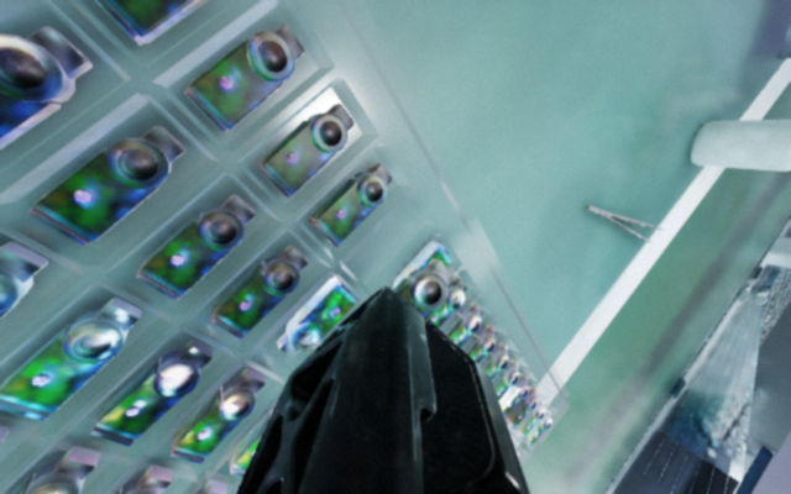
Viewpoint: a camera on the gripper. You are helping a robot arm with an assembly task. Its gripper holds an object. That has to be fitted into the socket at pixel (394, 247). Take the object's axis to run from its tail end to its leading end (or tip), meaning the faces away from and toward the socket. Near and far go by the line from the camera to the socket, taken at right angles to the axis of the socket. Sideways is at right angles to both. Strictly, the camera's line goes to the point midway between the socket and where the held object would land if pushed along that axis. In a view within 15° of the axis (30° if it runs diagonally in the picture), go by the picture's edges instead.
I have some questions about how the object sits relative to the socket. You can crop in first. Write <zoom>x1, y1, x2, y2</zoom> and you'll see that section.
<zoom>210, 170, 460, 420</zoom>
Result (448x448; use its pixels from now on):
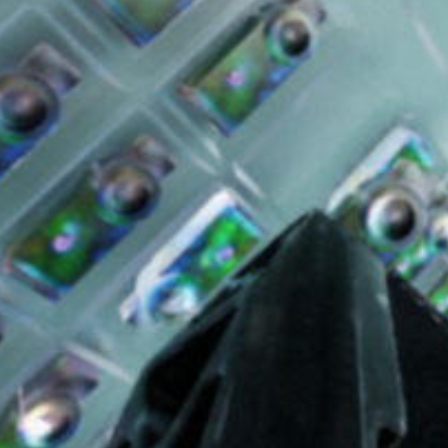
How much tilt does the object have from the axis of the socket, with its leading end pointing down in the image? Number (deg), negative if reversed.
2
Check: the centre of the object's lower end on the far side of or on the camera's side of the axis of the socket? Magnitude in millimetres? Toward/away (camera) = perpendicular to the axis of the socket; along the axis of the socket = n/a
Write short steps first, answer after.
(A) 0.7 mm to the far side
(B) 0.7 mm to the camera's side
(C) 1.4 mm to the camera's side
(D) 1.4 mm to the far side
Leading end at (352, 234), socket at (331, 138)
Gap along the axis ≈ 24.5 mm
Pushed straight in, it lands at (292, 184)
Its miss has a component of 5.2 px towards the camera
Scale that way ≈ 3.69 px/mm
Offset = 5.2 / 3.69 = 1.4 mm
Answer: C
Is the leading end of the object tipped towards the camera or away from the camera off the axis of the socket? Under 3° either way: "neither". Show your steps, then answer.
If it were straight, the object would be seen about 44° from end-on
It's seen about 23° from end-on
Its tail end leans 44 - 23 = 21° towards the camera, so its leading end points away from the camera
Answer: Away
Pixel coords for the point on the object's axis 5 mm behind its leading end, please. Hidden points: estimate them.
(361, 241)
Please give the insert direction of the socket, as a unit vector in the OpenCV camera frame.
[-0.51, -0.30, 0.81]
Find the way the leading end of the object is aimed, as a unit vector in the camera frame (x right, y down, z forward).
[-0.26, -0.08, 0.96]
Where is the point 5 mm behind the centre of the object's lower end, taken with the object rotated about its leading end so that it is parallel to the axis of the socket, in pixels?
(368, 247)
